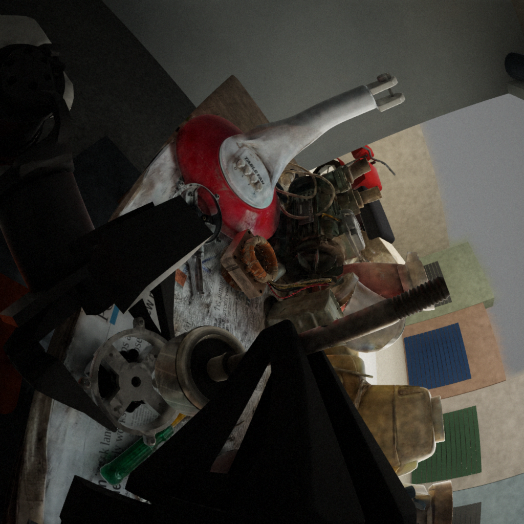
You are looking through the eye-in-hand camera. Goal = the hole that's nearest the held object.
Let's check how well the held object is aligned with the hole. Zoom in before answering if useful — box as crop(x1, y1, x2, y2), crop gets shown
crop(110, 340, 210, 440)
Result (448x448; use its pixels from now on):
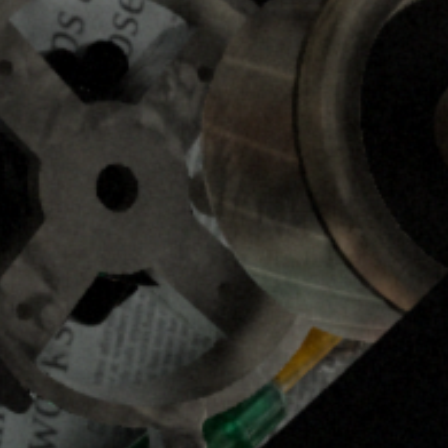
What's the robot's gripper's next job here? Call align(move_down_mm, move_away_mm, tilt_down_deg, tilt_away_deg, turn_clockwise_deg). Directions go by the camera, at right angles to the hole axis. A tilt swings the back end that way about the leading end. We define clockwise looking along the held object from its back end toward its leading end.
align(0.2, 0.3, 6, 7, 0)
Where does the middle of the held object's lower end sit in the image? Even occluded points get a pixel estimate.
[212, 192]
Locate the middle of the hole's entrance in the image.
[117, 187]
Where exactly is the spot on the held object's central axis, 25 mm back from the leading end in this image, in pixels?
[294, 175]
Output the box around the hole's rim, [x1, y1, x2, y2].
[96, 164, 138, 211]
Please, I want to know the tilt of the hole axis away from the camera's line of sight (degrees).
29
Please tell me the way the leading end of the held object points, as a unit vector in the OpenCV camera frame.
[-0.73, 0.43, 0.53]
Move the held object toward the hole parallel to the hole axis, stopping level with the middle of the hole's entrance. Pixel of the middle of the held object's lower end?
[115, 186]
